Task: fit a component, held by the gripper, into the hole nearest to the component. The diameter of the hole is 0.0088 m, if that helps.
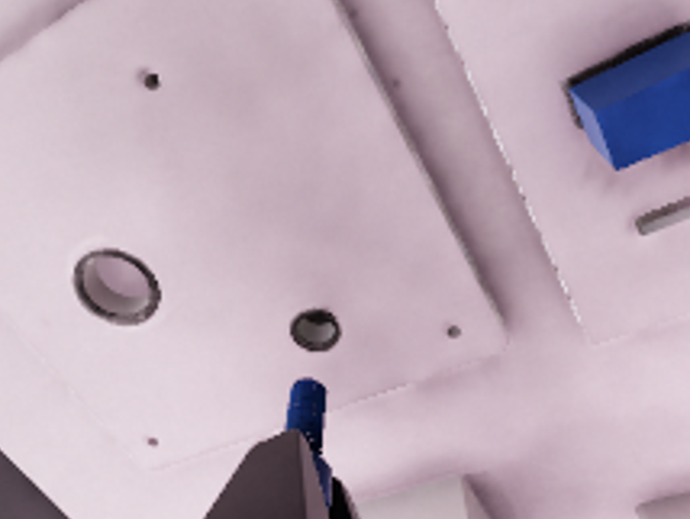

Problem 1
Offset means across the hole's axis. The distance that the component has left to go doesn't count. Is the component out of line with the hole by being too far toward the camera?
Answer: No
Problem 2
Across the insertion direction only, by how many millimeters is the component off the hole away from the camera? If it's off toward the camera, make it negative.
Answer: +4 mm
